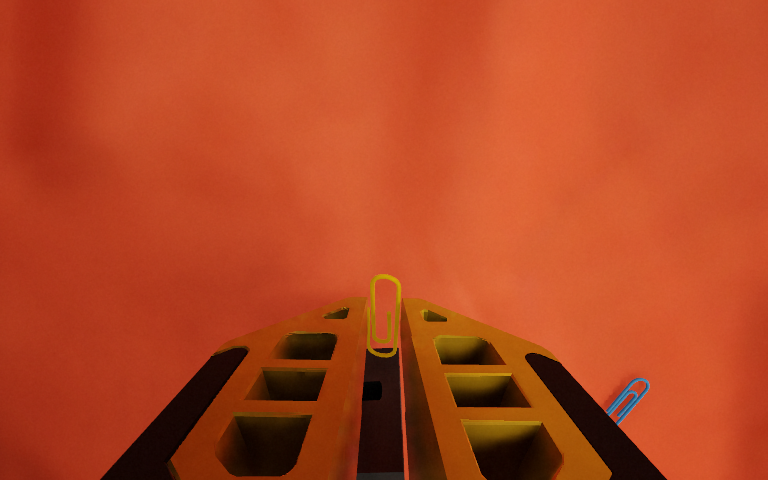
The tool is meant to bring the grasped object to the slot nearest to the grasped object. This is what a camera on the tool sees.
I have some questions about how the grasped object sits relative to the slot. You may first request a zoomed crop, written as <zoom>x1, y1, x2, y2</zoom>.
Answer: <zoom>290, 250, 470, 430</zoom>
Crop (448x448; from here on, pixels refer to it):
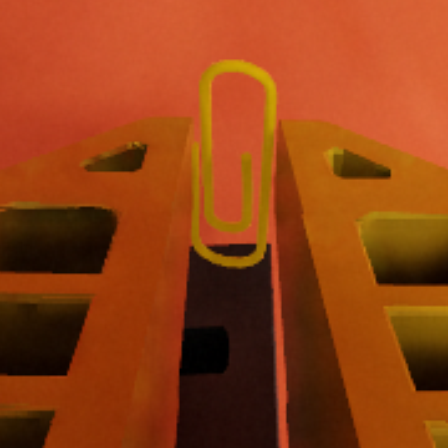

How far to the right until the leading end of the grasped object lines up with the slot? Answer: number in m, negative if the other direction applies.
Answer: -0.0081

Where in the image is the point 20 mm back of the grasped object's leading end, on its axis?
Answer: [228, 159]

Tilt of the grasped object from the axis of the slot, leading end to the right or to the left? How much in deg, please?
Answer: left, 3°

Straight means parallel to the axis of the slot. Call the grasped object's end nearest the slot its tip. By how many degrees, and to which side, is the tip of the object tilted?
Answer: 3° to the left

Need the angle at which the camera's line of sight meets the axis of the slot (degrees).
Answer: 28°

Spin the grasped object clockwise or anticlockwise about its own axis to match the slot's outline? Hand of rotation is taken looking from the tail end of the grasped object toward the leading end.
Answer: anticlockwise

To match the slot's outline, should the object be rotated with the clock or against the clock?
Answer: against

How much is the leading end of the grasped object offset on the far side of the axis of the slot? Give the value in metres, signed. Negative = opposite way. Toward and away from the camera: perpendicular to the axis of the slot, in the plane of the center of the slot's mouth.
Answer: 0.0011

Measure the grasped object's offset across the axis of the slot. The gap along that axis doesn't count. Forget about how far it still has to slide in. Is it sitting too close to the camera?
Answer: No

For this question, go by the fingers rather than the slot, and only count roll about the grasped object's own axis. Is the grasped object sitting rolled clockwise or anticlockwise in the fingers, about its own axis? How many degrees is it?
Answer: clockwise, 10°

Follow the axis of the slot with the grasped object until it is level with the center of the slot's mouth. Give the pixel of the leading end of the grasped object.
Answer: [234, 332]

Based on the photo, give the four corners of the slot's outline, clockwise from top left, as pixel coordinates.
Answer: [121, 329], [229, 326], [229, 373], [117, 377]

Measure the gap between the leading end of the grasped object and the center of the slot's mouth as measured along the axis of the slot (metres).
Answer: 0.0157 m

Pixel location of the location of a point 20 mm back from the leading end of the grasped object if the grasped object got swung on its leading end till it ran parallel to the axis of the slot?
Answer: [217, 157]

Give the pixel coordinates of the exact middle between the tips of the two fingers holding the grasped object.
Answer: [230, 153]

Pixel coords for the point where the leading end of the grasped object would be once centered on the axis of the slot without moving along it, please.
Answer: [161, 284]

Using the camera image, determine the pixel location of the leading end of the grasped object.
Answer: [228, 264]

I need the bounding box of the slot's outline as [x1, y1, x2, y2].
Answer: [117, 326, 229, 377]

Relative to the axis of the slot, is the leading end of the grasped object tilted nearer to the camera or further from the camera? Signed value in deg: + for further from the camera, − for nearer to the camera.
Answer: 1

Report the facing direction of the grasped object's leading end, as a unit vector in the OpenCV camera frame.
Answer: [-0.01, 0.76, 0.65]

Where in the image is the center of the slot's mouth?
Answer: [174, 351]
